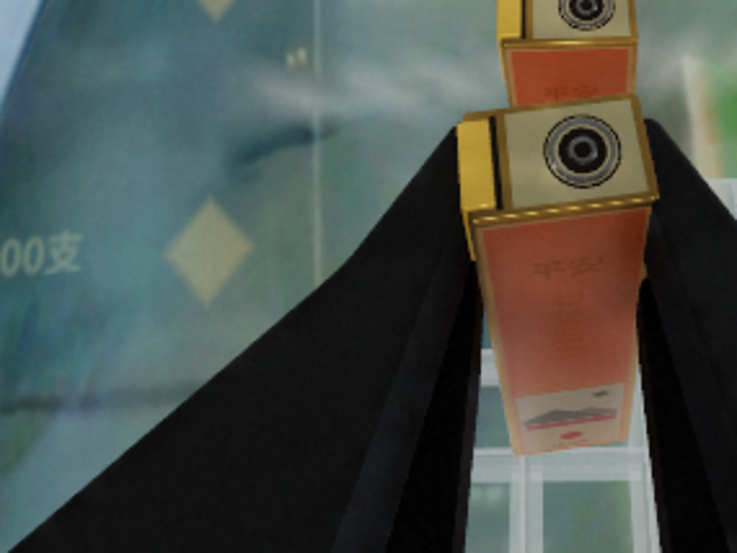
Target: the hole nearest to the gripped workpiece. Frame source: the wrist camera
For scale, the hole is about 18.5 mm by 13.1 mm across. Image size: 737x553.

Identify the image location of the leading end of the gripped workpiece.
[566, 406]
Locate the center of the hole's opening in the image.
[583, 398]
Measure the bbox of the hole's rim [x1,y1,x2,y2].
[524, 352, 644, 447]
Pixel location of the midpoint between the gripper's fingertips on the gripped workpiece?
[557, 163]
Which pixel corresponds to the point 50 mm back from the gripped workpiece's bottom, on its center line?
[561, 281]
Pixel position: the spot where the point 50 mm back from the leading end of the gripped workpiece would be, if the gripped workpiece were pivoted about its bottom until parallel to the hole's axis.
[556, 290]
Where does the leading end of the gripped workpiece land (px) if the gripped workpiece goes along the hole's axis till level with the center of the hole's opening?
[567, 418]
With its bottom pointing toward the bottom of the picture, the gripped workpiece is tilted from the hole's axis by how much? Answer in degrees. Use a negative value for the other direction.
+1
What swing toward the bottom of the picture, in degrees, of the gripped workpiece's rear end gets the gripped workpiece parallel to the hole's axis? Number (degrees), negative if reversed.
+1
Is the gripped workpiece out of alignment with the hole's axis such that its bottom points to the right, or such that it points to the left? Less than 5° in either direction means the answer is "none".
none
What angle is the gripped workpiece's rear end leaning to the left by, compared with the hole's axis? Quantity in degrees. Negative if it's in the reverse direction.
-1
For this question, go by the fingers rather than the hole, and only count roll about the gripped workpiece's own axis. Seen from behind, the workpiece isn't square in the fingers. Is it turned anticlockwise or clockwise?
anticlockwise
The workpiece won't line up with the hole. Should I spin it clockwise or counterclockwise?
Spin it 7° clockwise.
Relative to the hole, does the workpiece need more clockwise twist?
Yes.
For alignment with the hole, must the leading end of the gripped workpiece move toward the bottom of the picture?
no
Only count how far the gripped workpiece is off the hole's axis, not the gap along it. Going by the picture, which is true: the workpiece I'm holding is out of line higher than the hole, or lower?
lower
